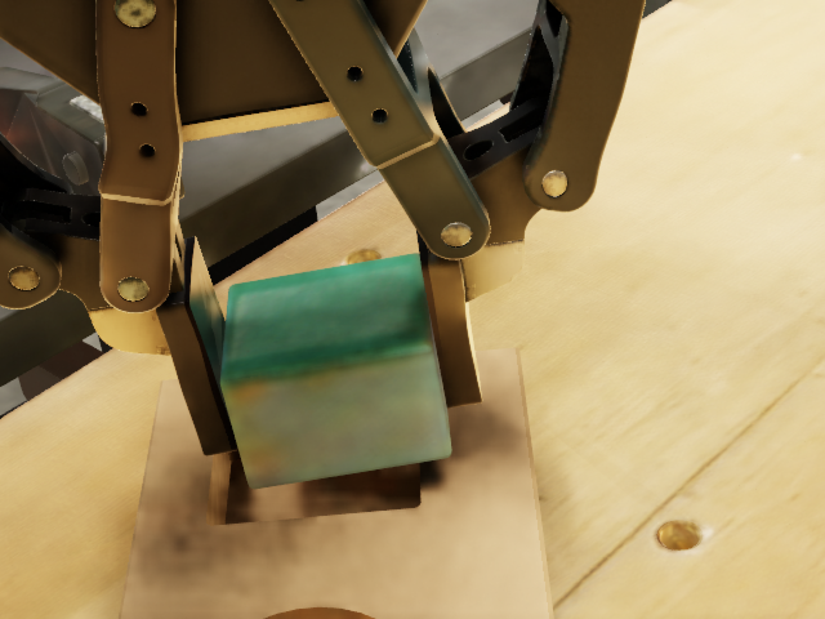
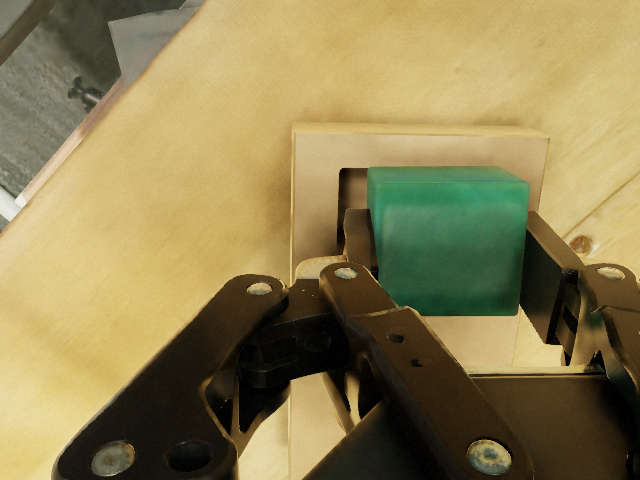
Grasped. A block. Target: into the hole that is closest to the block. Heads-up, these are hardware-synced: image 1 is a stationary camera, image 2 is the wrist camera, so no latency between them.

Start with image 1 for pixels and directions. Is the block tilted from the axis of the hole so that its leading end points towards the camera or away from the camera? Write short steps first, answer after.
If it were straight, the block would be seen about 53° from end-on
It's seen about 56° from end-on
Its rear end leans 56 - 53 = 3° away from the camera, so its leading end points towards the camera
Answer: Towards

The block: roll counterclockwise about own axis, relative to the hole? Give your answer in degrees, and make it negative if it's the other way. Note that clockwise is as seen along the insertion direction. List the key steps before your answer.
Across its leading end, its midline runs from [252, 438] to [447, 405]
Matched to the hole, that would run from [252, 436] to [447, 407]
So it's rolled about 2° counterclockwise
Answer: 2

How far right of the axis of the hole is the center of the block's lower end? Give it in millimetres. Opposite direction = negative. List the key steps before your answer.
Leading end at [349, 421], hole at [315, 452]
Gap along the axis ≈ 4.6 mm
Pushed straight in, it lands at [352, 439]
Its miss has a component of 38.6 px right
Scale that way ≈ 4.99 px/mm
Offset = 38.6 / 4.99 = 7.7 mm
Answer: 7.7

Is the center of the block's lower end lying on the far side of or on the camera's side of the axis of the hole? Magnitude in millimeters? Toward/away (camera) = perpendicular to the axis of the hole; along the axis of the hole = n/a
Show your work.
Image 1: leading end at [349, 421], hole at [315, 452]
Image 2: leading end at [430, 226], hole at [402, 230]
Let g be the gap along the axis, d the offset away from image 1's camera, and s the offset to the right in image 1
s ≈ 7.7 mm
In image 1 it looks 4.8 mm out along the axis: 0.79 g + 0.62 d - 0.01 s = 4.8
In image 2 it looks 3.5 mm out along the axis: 0.38 g - 0.81 d + 0.44 s = 3.5
Solving: g = 4.6 mm, d = 2.0 mm
Answer: Far side, 2.0 mm

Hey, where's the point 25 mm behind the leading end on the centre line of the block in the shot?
[325, 316]

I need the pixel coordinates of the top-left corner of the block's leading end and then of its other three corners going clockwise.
[255, 387], [442, 356], [453, 460], [248, 493]

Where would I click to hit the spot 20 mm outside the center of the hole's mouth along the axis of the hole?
[301, 371]

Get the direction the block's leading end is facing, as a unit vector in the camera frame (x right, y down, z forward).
[0.17, 0.85, 0.50]

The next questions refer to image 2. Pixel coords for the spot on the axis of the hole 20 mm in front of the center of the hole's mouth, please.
[417, 252]

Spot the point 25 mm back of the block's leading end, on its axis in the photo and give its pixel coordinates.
[449, 250]

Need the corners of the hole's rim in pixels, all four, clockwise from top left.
[339, 167], [475, 169], [460, 286], [334, 287]

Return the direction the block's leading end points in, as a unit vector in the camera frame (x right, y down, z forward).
[-0.01, -0.28, 0.96]

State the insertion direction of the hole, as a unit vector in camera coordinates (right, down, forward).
[-0.07, -0.34, 0.94]

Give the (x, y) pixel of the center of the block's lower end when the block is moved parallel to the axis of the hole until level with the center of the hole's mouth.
[427, 221]
